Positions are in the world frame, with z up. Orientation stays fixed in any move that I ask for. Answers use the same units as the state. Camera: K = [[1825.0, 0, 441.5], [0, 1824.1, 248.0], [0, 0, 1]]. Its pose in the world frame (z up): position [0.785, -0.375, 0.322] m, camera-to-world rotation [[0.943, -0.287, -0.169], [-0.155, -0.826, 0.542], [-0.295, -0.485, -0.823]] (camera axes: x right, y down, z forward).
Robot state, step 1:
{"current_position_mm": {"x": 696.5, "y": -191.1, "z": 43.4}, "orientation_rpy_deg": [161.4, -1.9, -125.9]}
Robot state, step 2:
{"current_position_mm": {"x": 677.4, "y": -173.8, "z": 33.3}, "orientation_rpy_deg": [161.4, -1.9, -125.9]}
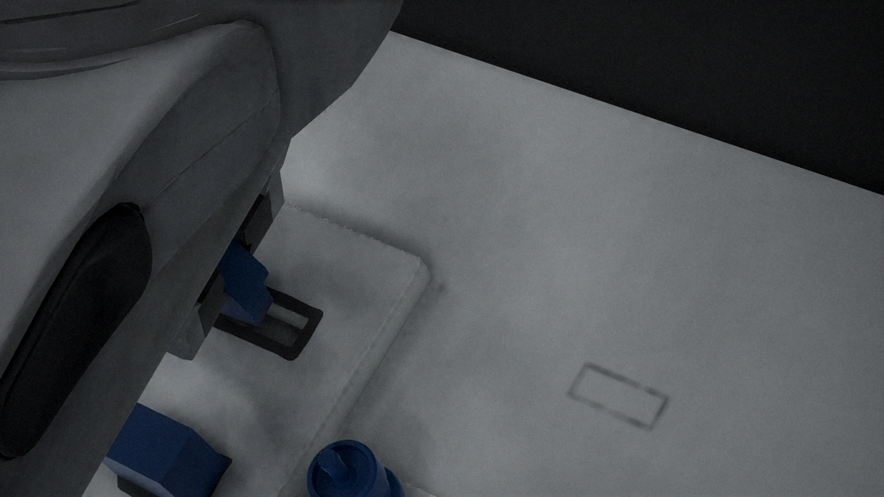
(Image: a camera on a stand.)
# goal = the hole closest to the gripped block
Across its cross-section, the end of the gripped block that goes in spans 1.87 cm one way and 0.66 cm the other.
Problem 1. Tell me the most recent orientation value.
[161.4, -1.9, -125.9]

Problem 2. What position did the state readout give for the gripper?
{"x": 677.4, "y": -173.8, "z": 33.3}

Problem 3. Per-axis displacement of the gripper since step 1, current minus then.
{"x": -19.1, "y": 17.3, "z": -10.1}
